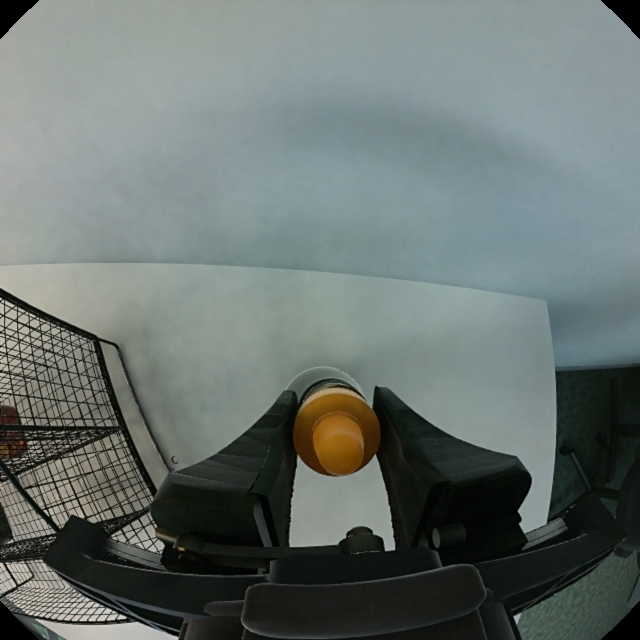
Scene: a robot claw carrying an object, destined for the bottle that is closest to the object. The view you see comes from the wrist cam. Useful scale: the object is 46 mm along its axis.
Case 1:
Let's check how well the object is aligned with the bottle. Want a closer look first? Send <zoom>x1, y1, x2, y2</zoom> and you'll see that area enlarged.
<zoom>230, 370, 360, 500</zoom>
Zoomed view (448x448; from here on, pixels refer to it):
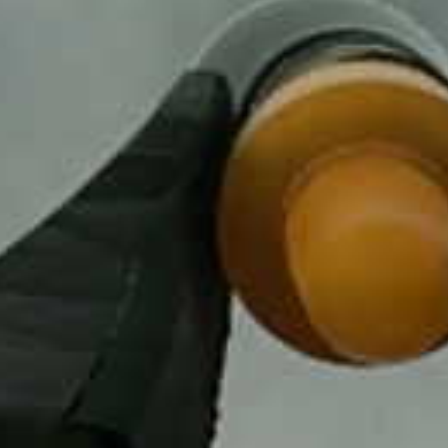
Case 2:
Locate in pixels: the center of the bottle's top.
(378, 153)
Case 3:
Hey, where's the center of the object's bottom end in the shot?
(362, 195)
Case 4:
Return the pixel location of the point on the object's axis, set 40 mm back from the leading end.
(385, 289)
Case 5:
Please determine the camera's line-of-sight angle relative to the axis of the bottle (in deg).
10 degrees
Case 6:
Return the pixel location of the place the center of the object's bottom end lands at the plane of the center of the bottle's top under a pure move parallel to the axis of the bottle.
(355, 190)
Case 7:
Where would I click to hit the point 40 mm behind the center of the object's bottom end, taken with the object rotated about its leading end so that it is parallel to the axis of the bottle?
(433, 243)
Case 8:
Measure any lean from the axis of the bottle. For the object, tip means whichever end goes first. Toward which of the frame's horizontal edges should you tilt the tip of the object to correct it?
Toward the bottom edge
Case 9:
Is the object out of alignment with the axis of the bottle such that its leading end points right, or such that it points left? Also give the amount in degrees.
Right, 5 degrees
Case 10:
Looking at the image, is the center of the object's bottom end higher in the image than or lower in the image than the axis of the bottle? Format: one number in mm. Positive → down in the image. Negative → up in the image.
4.5
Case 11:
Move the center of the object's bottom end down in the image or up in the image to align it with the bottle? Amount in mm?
Up, 4.5 mm
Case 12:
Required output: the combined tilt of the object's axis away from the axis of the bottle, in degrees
7 degrees
